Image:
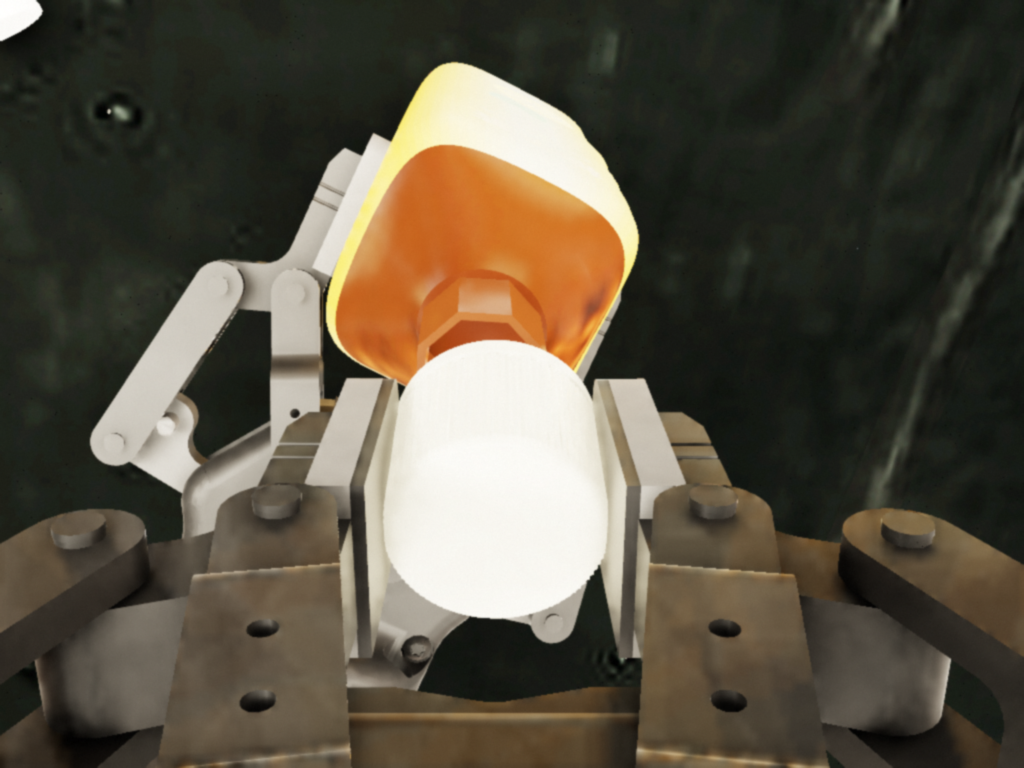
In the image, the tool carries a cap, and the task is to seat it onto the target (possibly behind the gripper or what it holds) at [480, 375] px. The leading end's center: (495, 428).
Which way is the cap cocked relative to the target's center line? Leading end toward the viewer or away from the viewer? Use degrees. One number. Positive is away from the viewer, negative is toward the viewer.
-9
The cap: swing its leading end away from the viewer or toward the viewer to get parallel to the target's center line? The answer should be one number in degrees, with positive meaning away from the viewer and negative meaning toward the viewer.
9
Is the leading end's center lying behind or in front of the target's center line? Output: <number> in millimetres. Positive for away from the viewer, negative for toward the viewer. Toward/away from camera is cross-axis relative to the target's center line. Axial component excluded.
-2
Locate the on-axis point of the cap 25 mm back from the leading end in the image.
(496, 534)
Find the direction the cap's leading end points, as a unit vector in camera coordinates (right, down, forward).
[-0.02, -0.50, 0.87]
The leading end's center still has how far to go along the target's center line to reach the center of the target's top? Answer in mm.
28 mm
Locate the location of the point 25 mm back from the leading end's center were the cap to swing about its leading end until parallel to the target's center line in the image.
(497, 507)
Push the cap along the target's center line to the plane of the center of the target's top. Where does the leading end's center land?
(494, 362)
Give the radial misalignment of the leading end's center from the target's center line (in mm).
3 mm
